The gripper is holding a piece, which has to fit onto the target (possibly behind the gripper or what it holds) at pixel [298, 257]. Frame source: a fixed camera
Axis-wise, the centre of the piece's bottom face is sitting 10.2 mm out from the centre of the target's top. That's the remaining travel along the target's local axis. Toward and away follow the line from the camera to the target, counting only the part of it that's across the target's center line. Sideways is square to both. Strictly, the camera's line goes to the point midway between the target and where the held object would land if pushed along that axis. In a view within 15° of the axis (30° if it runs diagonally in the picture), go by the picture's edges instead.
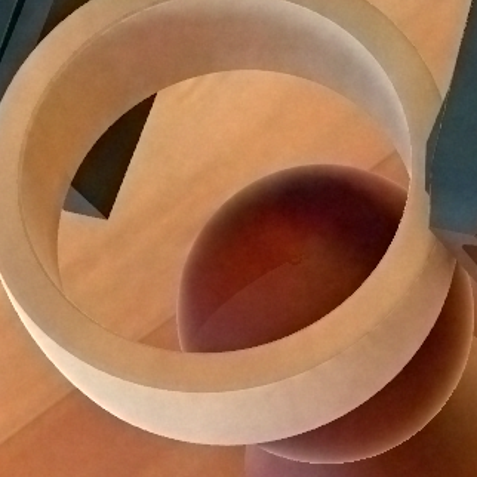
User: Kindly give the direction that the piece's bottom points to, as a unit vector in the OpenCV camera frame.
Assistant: [0.11, 0.39, 0.92]

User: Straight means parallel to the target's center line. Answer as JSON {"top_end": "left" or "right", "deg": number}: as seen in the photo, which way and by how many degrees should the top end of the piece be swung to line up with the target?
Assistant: {"top_end": "left", "deg": 4}

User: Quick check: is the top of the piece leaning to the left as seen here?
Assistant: No.

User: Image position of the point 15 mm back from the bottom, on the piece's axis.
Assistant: (214,166)

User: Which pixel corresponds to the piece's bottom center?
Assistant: (236,233)

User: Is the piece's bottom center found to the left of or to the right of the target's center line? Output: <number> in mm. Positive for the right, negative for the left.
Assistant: -4.2

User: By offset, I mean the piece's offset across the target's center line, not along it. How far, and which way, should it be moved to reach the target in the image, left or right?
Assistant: 4.2 mm right

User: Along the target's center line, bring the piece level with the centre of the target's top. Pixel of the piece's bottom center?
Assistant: (257,272)
